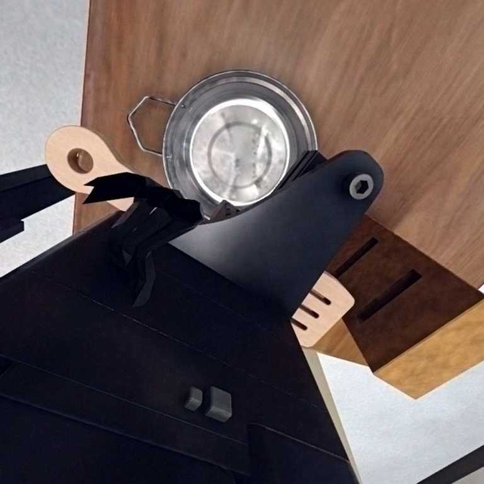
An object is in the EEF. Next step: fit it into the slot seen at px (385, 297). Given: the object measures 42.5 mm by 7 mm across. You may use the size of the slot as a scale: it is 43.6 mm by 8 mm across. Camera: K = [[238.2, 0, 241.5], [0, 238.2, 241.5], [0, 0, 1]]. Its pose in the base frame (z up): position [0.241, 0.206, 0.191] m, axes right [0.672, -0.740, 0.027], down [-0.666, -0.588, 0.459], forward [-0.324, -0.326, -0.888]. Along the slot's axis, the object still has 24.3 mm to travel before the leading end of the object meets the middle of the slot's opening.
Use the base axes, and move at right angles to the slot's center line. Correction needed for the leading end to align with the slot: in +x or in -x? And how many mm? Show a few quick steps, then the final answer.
Move down in the image ≈ -30.3 mm, along [-0.95, -0.07, 0.31]
Move away from the camera ≈ 2.6 mm, along [-0.31, -0.02, -0.95]
x: -30.3 × -0.95 + 2.6 × -0.31 = 28.0 mm
Answer: 28.0 mm +x
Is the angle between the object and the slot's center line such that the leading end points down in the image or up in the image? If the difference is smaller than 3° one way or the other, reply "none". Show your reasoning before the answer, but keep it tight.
Leading end at [330, 322]
50 mm back along its center line: [261, 277]
If it were straight, that would be at [262, 278]
The difference has a component of 0.4 px up in the image
At about 1.99 px/mm, that's 0.4 / 1.99 = 0.2 mm
Its tail end leans asin(0.2 / 50) = 0° that way
Answer: none
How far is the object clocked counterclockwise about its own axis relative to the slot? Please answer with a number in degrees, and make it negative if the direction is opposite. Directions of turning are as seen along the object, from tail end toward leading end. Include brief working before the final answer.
Across its leading end, its midline runs from [308, 343] to [353, 299]
Matched to the slot, that would run from [307, 341] to [355, 301]
So it's rolled about 7° counterclockwise
Answer: 7
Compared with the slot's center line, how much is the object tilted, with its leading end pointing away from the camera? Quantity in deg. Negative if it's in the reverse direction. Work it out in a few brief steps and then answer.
Leading end at [330, 322]
50 mm back along its center line: [261, 277]
If it were straight, that would be at [262, 278]
The difference has a component of 1.3 px away from the camera
At about 0.93 px/mm, that's 1.3 / 0.93 = 1.4 mm
Its tail end leans asin(1.4 / 50) = 2° that way, so its leading end points towards the camera
Answer: -2
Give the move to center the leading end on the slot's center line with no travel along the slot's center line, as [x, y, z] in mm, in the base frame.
[27.9, 2.1, -12.0]
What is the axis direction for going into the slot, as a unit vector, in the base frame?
[0.07, -1.00, 0.00]
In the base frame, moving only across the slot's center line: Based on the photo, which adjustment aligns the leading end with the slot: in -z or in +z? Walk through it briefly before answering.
Move down in the image ≈ -30.3 mm, along [-0.95, -0.07, 0.31]
Move away from the camera ≈ 2.6 mm, along [-0.31, -0.02, -0.95]
z: -30.3 × 0.31 + 2.6 × -0.95 = -11.9 mm
Answer: -z
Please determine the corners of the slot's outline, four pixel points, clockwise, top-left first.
[354, 314], [412, 268], [422, 276], [360, 324]
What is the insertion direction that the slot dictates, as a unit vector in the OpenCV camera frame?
[0.79, 0.54, 0.30]
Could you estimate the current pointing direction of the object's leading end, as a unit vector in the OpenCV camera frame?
[0.79, 0.55, 0.27]
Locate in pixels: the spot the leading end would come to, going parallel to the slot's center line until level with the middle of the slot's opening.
[358, 340]
